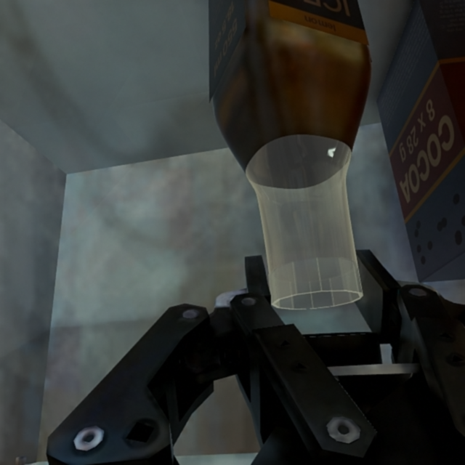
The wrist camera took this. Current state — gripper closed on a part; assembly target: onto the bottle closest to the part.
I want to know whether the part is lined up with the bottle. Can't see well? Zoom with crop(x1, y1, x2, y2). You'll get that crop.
crop(180, 180, 390, 390)
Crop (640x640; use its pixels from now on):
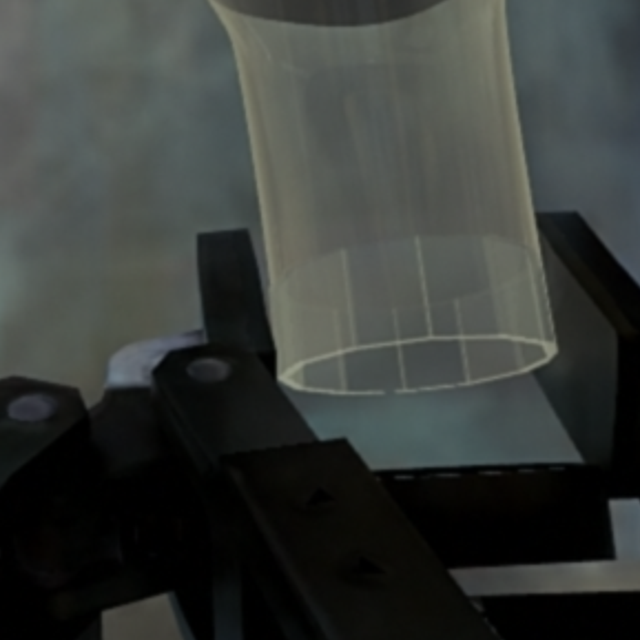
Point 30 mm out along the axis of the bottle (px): (450, 620)
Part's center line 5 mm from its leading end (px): (430, 512)
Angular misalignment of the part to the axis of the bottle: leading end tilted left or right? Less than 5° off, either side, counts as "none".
none
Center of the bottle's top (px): (416, 368)
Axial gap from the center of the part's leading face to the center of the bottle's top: 12.9 mm
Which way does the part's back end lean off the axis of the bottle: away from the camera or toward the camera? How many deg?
Away, 8°
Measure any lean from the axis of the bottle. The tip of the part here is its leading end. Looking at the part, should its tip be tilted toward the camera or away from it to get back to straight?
away
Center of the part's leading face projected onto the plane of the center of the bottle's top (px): (412, 365)
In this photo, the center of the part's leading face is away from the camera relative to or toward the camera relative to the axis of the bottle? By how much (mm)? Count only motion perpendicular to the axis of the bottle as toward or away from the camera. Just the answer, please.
Toward, 2.4 mm
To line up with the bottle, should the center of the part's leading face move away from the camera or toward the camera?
Away
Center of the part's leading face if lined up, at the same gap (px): (430, 471)
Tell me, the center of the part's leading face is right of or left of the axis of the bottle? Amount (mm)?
Left, 0.4 mm
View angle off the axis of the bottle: 80°
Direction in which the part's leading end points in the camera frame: [-0.05, -0.97, 0.23]
